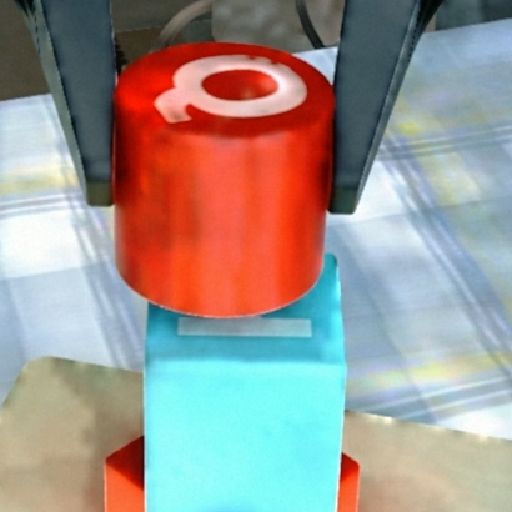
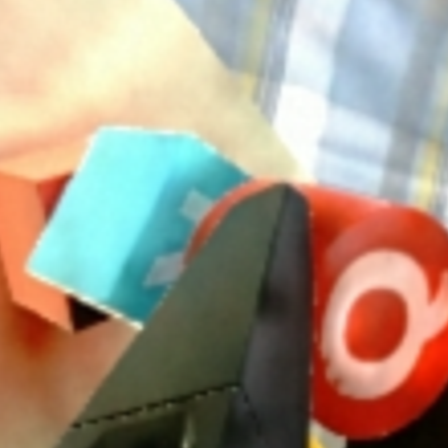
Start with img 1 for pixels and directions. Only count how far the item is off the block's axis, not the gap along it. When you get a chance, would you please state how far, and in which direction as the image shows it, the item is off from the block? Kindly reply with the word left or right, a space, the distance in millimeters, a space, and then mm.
left 4.0 mm
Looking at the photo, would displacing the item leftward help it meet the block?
No
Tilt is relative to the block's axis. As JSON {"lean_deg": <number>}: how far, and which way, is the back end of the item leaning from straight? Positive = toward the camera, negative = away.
{"lean_deg": -3}
